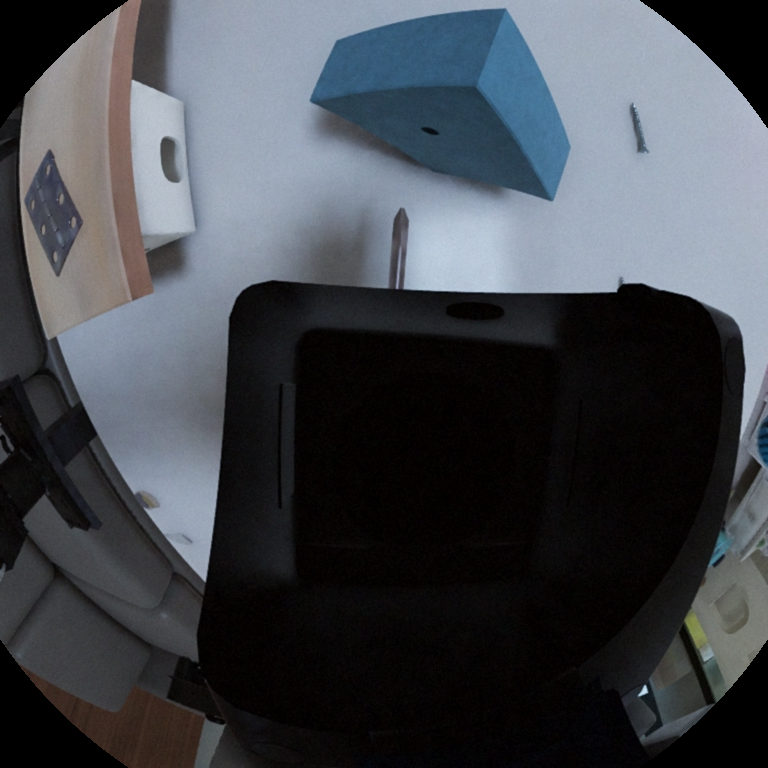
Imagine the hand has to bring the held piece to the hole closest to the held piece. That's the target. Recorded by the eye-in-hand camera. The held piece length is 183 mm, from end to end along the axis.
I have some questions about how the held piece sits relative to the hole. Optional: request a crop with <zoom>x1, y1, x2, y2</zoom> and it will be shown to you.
<zoom>310, 70, 520, 280</zoom>
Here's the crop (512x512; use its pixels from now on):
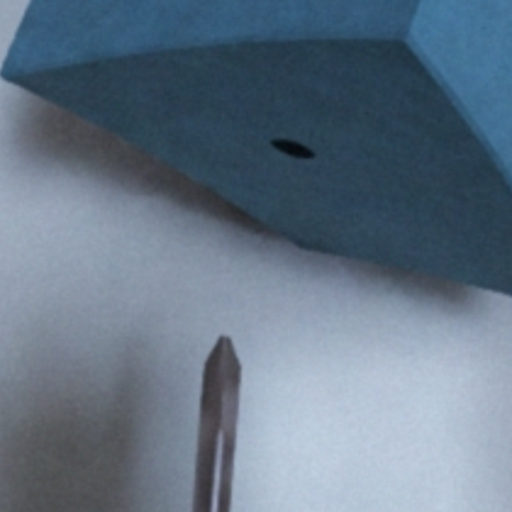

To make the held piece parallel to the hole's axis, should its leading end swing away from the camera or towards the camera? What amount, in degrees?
towards, 8 degrees

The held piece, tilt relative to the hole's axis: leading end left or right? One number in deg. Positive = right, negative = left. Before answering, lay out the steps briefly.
Leading end at (225, 335)
20 mm back along its center line: (213, 484)
If it were straight, that would be at (177, 476)
The difference has a component of 35.9 px right
At about 7.65 px/mm, that's 35.9 / 7.65 = 4.7 mm
Its rear end leans asin(4.7 / 20) = 14° that way, so its leading end points left
Answer: -14

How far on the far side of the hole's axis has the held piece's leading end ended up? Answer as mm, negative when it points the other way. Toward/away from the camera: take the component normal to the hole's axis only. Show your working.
Leading end at (225, 335), hole at (292, 148)
Gap along the axis ≈ 27.3 mm
Pushed straight in, it lands at (290, 155)
Its miss has a component of 6.8 px away from the camera
Scale that way ≈ 2.44 px/mm
Offset = 6.8 / 2.44 = 2.8 mm
Answer: 2.8

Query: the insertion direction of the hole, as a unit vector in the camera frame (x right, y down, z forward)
[0.31, -0.85, -0.43]

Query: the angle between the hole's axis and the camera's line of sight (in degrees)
70 degrees

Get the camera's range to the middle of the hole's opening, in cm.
10.8 cm

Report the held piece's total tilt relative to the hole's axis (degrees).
16 degrees
